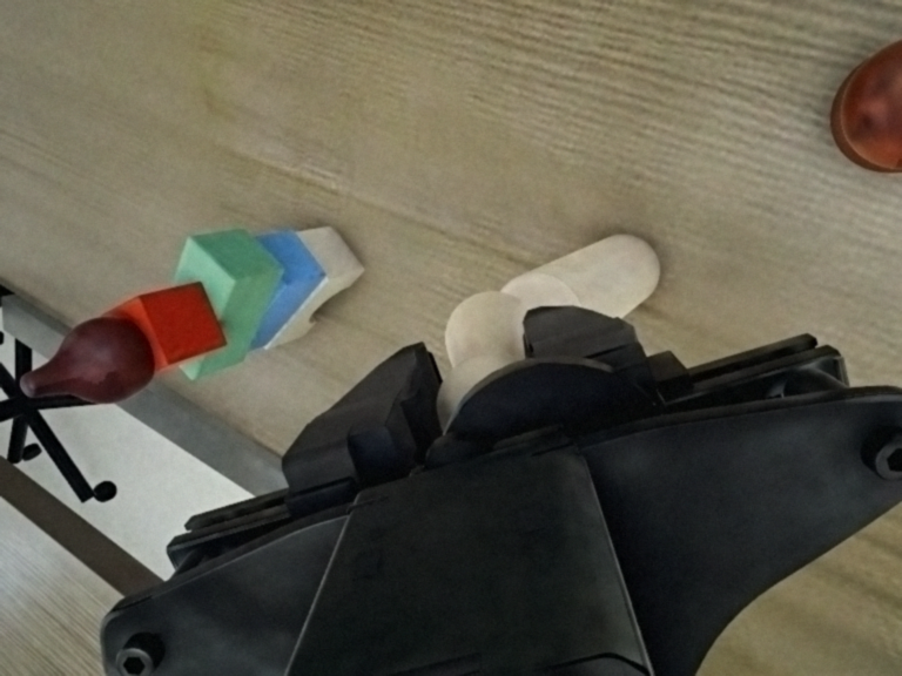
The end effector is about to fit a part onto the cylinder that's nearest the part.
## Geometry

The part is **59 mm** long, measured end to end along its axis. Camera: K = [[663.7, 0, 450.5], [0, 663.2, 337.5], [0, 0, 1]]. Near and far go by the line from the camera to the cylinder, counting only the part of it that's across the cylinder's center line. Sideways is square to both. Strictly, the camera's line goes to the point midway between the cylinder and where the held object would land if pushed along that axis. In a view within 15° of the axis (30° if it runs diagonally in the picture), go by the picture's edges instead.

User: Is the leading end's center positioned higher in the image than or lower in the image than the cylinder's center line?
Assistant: Higher
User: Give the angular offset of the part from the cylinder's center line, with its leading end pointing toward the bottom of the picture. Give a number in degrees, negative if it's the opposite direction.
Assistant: -14
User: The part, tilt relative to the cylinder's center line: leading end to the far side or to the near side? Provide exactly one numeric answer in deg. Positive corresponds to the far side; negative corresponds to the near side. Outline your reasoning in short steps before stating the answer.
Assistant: Leading end at (492, 336)
20 mm back along its center line: (492, 360)
If it were straight, that would be at (453, 359)
The difference has a component of 27.4 px to the near side
At about 3.66 px/mm, that's 27.4 / 3.66 = 7.5 mm
Its tail end leans asin(7.5 / 20) = 22° that way, so its leading end points to the far side
=> 22
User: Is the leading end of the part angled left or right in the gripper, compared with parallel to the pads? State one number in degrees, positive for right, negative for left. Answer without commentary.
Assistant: 0
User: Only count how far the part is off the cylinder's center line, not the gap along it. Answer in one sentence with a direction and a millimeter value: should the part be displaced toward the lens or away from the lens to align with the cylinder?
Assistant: It should be displaced 2.3 mm away from the lens.
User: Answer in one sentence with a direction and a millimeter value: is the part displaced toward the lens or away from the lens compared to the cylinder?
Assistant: It is displaced 2.3 mm toward the lens.
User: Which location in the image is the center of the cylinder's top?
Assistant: (535, 323)
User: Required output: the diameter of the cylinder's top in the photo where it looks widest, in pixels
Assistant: 99 px
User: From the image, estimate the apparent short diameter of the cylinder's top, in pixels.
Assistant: 89 px
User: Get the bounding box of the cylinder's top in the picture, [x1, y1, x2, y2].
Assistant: [491, 274, 583, 370]
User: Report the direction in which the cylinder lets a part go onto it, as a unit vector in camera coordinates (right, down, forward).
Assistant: [0.50, -0.26, 0.83]
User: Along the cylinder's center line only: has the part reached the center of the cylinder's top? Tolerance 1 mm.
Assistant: No
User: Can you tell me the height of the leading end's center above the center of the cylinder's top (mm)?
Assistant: 29.0 mm
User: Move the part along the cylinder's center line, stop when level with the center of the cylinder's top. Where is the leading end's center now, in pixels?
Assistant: (537, 311)
